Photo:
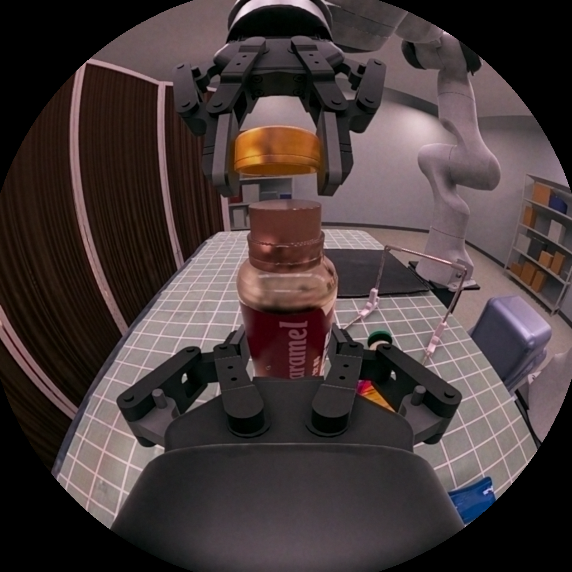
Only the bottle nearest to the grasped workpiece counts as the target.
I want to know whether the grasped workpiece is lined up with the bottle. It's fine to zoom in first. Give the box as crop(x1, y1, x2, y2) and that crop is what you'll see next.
crop(200, 90, 350, 240)
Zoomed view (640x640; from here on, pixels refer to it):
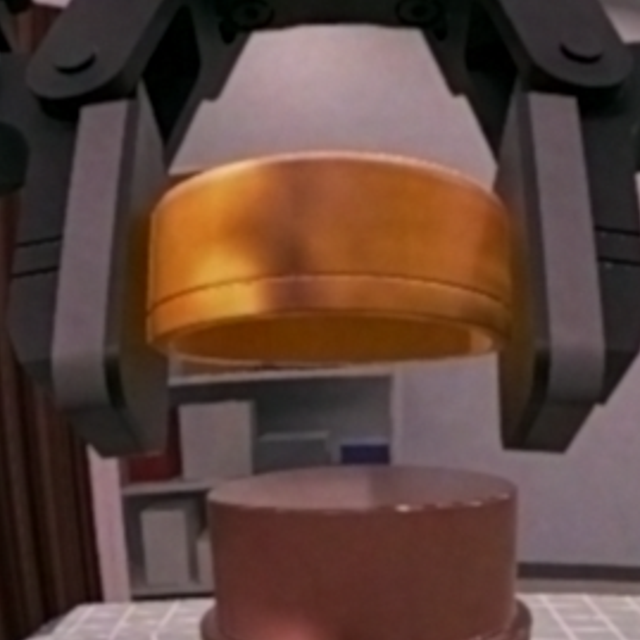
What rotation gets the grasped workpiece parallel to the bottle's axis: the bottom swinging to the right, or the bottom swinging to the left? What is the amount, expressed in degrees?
Right, 1.0 degrees
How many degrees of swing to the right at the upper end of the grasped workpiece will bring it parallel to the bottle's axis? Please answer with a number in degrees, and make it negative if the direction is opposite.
-1.0
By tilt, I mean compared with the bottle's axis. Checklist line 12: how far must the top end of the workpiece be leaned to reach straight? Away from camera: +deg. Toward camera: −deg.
-7.7°
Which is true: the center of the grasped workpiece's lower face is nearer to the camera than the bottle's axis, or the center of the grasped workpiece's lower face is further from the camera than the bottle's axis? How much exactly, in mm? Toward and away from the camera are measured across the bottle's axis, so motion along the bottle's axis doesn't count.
Further, 3.0 mm
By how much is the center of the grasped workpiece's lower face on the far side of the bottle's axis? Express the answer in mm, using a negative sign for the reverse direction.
3.0
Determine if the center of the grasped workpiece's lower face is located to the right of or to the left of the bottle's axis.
Left
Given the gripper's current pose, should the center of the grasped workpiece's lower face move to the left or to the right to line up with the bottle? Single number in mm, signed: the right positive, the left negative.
3.2
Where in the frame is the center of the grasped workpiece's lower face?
(329, 343)
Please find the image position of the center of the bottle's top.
(361, 481)
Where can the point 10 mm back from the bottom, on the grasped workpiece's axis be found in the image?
(329, 259)
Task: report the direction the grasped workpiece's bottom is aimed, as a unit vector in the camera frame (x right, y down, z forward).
[0.00, 0.92, 0.39]
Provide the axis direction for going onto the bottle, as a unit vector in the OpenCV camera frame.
[0.01, 0.86, 0.51]
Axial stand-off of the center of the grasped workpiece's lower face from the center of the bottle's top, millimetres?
15.7 mm
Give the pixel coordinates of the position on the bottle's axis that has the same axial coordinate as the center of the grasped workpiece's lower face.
(359, 342)
